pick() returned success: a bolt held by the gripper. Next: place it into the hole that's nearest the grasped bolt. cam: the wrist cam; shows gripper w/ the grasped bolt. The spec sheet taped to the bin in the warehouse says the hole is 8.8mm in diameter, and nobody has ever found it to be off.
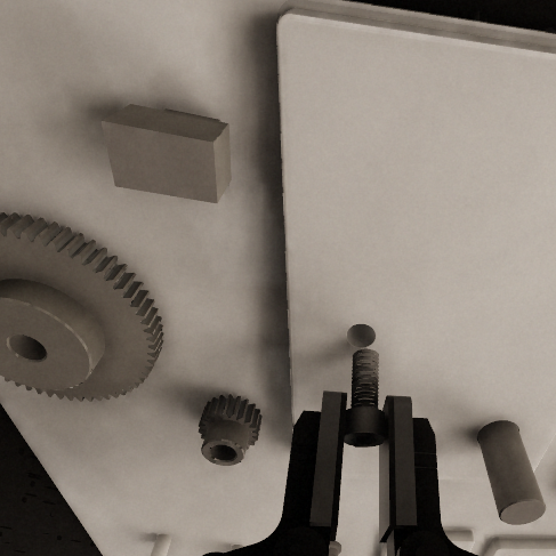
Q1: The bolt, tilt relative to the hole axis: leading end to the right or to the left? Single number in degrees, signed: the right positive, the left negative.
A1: +3
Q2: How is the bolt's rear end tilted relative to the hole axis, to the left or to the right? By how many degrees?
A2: 3° left
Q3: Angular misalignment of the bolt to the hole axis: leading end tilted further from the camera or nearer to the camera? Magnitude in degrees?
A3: 21° nearer
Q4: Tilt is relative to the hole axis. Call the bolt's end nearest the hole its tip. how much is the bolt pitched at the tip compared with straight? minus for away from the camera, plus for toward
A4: +21°
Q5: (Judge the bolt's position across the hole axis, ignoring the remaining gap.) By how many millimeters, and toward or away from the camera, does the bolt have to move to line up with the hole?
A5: 3.2 mm toward the camera.
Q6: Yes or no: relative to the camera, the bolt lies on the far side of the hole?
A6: Yes
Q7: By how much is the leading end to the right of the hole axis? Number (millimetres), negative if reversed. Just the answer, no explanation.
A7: +1.4
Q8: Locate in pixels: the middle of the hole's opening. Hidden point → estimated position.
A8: [361, 336]
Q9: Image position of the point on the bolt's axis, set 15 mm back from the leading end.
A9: [364, 398]
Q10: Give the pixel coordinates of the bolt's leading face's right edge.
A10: [379, 355]
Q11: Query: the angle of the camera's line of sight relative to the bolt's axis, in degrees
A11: 59
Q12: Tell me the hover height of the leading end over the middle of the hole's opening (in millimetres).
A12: 5.7
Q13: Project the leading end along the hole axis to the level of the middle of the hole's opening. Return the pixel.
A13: [365, 344]
